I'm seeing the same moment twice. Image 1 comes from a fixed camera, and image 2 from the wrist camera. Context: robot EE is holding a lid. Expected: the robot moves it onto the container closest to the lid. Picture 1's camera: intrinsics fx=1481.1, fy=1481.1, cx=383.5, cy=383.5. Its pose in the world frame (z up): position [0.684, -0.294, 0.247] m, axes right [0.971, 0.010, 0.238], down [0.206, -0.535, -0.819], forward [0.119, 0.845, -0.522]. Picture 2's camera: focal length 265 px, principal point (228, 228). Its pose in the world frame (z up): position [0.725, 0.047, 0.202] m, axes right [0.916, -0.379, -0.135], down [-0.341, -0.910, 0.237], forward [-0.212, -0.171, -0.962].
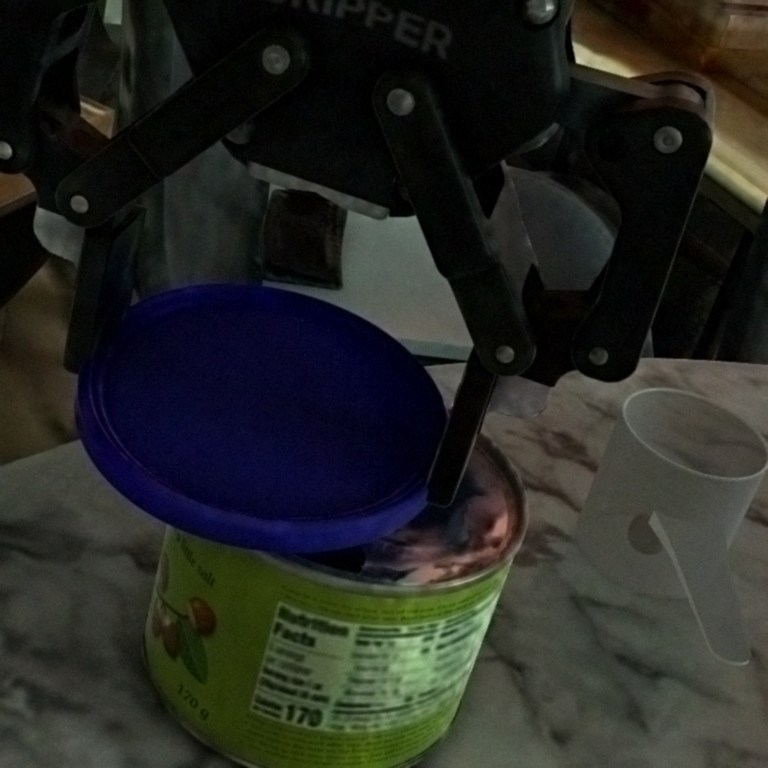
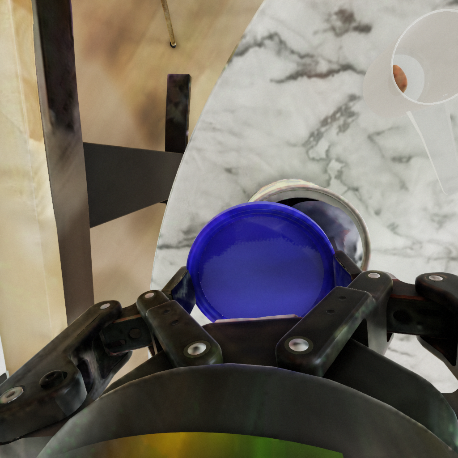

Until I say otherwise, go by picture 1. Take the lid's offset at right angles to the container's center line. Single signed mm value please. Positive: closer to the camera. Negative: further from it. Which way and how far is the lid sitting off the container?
2.7

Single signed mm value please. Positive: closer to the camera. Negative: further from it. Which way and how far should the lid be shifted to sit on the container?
-2.7

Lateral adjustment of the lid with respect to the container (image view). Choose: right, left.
Right

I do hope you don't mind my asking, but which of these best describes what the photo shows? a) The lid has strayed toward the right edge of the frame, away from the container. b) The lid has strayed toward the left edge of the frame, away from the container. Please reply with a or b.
b

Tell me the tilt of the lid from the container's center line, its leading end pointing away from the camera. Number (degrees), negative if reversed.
+6
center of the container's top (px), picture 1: (358, 468)
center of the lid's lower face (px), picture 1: (264, 419)
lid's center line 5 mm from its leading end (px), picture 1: (268, 402)
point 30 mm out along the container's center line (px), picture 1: (389, 363)
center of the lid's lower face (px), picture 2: (259, 273)
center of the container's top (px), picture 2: (297, 254)
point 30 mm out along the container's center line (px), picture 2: (304, 274)
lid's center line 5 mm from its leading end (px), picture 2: (259, 277)
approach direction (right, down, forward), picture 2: [0.13, -0.24, 0.96]
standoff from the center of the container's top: 8.5 mm
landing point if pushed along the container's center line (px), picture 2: (259, 267)
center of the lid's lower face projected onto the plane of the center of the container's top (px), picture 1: (257, 448)

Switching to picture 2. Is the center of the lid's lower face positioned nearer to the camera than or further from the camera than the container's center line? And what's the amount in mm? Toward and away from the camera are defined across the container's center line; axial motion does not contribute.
5.9 mm further

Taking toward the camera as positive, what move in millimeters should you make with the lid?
5.9 mm

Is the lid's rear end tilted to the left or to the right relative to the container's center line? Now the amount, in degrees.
1° right
